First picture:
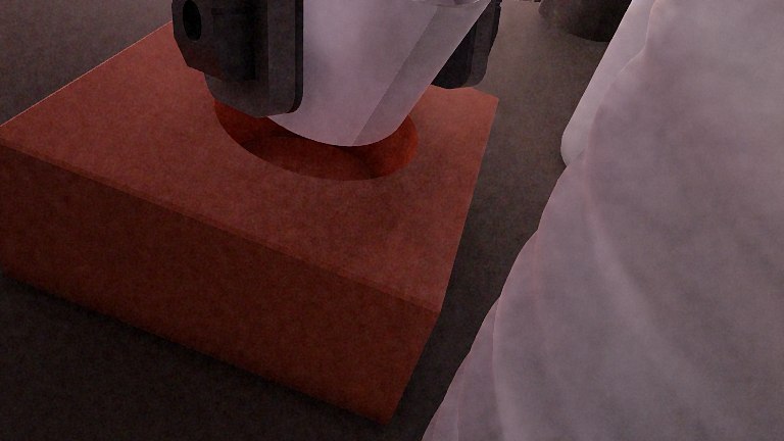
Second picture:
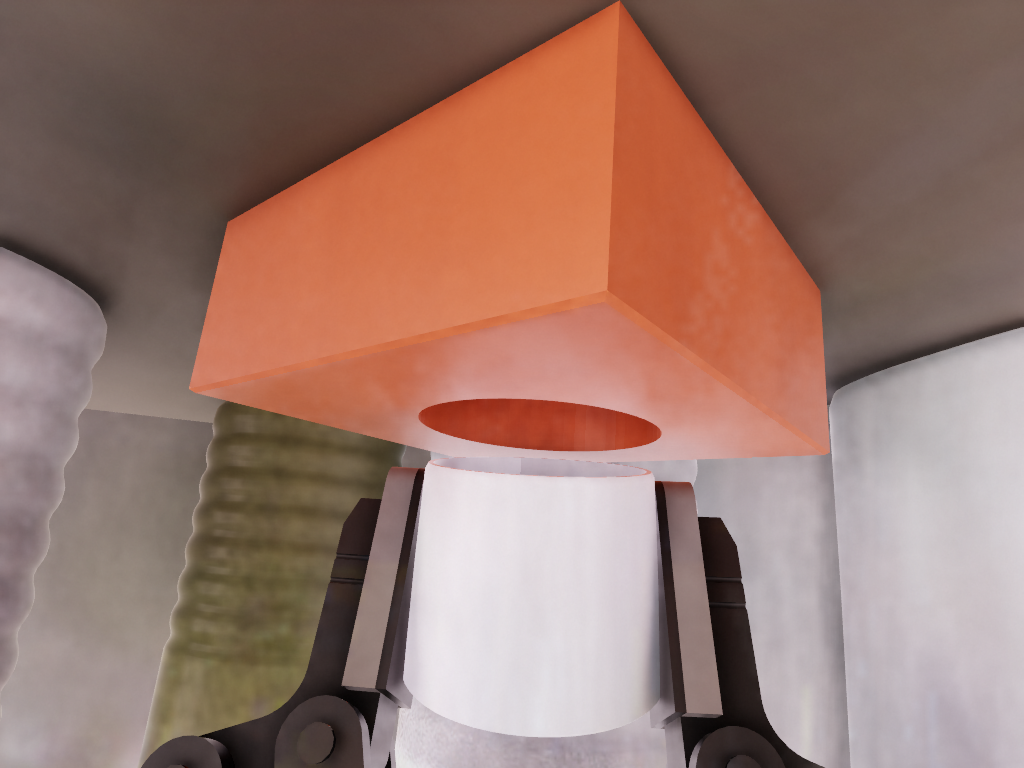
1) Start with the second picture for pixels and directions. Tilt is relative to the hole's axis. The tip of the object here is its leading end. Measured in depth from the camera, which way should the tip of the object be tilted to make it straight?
Away from the camera
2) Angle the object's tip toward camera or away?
away
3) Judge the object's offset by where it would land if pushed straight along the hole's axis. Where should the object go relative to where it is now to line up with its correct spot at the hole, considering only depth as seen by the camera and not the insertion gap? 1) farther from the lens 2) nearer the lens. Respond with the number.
1
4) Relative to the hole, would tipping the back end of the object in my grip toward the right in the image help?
No
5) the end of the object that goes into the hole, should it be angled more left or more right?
right
